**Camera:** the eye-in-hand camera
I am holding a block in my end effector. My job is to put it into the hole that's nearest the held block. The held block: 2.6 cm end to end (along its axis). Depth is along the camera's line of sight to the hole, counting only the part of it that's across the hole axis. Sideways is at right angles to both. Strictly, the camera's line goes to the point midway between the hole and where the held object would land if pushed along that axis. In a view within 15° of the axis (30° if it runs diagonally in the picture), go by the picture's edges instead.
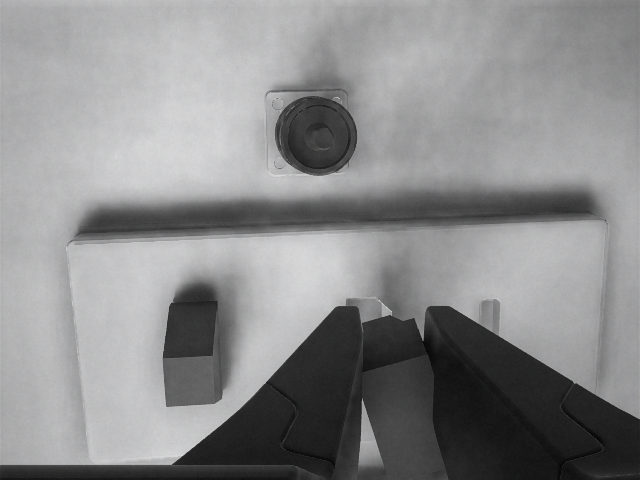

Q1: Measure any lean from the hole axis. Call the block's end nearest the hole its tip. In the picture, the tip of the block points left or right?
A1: right
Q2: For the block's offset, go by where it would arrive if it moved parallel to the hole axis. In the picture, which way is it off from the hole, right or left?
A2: right
